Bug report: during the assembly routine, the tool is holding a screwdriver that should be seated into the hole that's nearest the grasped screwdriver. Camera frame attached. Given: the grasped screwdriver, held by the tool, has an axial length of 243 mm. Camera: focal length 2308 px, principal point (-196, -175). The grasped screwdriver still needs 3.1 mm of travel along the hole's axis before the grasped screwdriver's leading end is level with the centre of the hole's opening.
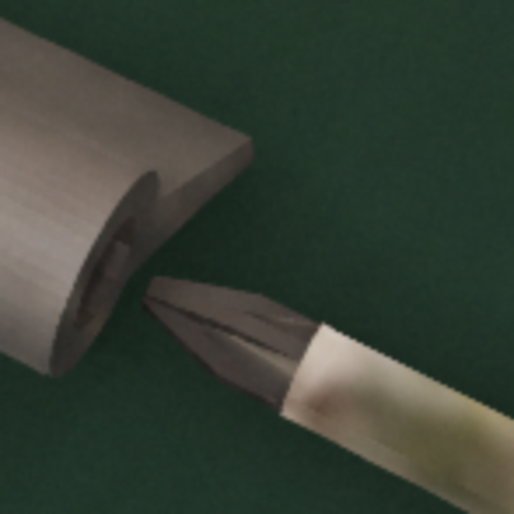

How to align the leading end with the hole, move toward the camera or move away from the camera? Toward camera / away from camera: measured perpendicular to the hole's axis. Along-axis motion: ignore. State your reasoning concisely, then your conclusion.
Leading end at (148, 291), hole at (105, 273)
Gap along the axis ≈ 3.1 mm
Pushed straight in, it lands at (102, 268)
Its miss has a component of 5.4 px toward the camera
Scale that way ≈ 3.4 px/mm
Offset = 5.4 / 3.4 = 1.6 mm
Final answer: away
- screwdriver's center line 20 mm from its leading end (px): (467, 450)
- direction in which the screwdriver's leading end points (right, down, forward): [-0.85, -0.38, 0.37]
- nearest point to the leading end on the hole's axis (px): (151, 297)
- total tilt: 2°
